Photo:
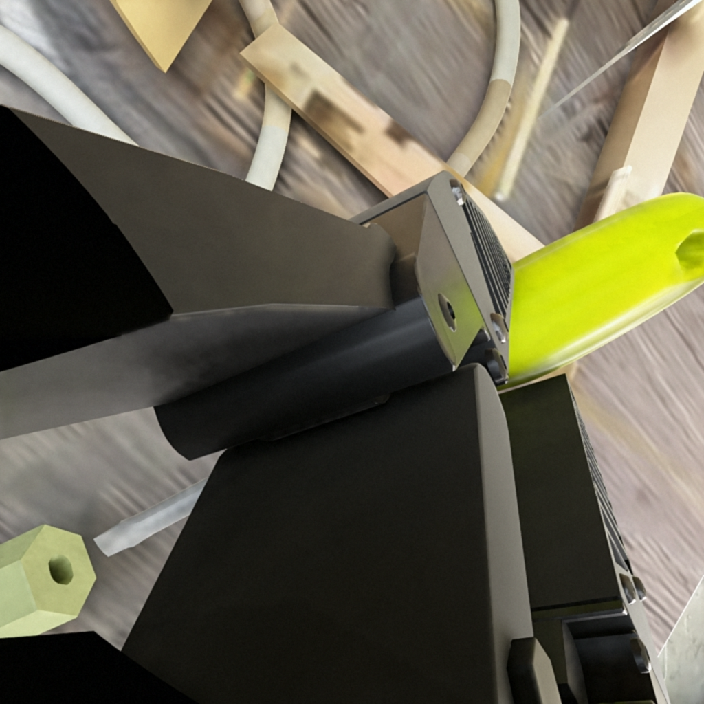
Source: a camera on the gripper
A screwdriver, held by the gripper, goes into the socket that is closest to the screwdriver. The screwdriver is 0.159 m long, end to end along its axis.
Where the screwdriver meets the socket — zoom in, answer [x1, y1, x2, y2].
[20, 420, 200, 600]
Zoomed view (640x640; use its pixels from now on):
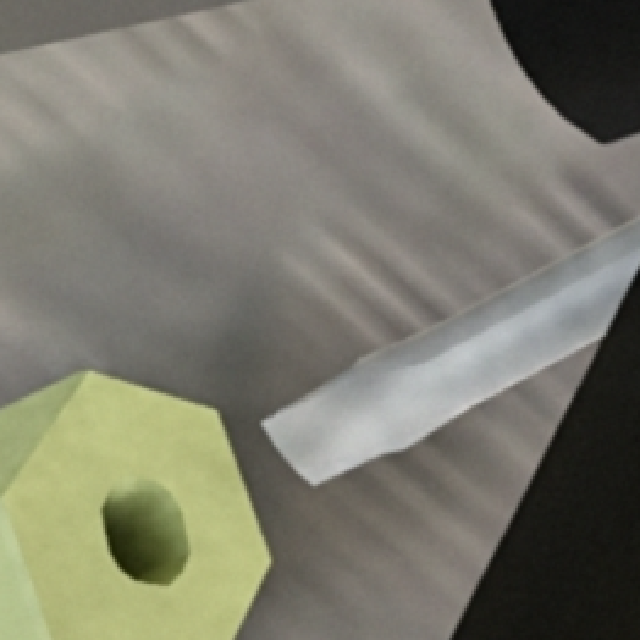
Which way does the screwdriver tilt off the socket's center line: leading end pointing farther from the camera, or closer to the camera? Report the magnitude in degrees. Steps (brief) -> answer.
If it were straight, the screwdriver would be seen about 53° from end-on
It's seen about 60° from end-on
Its rear end leans 60 - 53 = 7° farther from the camera, so its leading end points closer to the camera
Final answer: closer, 7 deg
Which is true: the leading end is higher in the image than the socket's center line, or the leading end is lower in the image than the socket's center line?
higher
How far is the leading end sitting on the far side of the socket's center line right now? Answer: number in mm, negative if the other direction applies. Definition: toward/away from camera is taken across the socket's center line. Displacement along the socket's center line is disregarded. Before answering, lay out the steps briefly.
Leading end at (287, 454), socket at (146, 531)
Gap along the axis ≈ 8.3 mm
Pushed straight in, it lands at (180, 503)
Its miss has a component of 41.5 px farther from the camera
Scale that way ≈ 12.07 px/mm
Offset = 41.5 / 12.07 = 3.4 mm
Final answer: 3.4
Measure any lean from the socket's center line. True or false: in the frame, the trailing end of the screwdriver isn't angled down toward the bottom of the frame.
True
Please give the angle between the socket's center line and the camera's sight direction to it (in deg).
49 deg
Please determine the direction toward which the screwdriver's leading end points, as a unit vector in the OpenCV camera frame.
[-0.88, 0.47, -0.01]
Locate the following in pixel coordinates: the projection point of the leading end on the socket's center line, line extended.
(256, 481)
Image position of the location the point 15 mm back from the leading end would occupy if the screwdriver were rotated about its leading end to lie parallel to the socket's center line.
(483, 363)
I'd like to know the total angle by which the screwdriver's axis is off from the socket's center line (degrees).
8 deg
